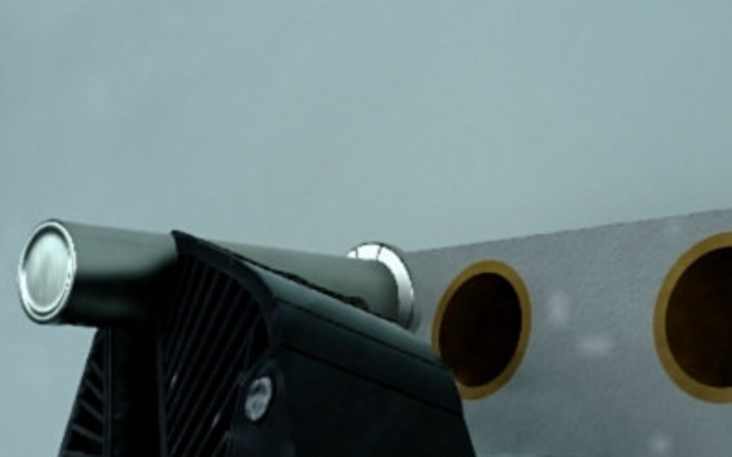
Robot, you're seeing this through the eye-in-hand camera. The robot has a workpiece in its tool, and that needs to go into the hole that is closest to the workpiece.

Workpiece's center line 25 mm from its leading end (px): x=269, y=291
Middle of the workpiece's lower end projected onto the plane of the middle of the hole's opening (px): x=480, y=330
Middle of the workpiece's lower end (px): x=380, y=301
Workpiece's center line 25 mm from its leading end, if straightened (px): x=256, y=265
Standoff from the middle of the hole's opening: 23 mm
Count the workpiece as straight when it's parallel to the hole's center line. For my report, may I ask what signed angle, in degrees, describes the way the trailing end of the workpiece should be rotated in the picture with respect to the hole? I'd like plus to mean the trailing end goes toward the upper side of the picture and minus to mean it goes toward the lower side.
+7°
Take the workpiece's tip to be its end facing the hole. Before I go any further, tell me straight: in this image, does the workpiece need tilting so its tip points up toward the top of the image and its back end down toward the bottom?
No
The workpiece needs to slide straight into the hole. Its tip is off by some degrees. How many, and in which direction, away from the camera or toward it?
11 degrees, away from the camera.
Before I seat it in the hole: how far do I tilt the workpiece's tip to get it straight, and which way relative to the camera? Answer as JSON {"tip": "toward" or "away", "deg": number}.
{"tip": "toward", "deg": 11}
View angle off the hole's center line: 47 deg
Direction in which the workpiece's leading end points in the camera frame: [0.70, 0.15, 0.70]
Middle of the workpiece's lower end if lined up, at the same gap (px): x=379, y=299
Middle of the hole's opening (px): x=478, y=329
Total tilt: 13 deg
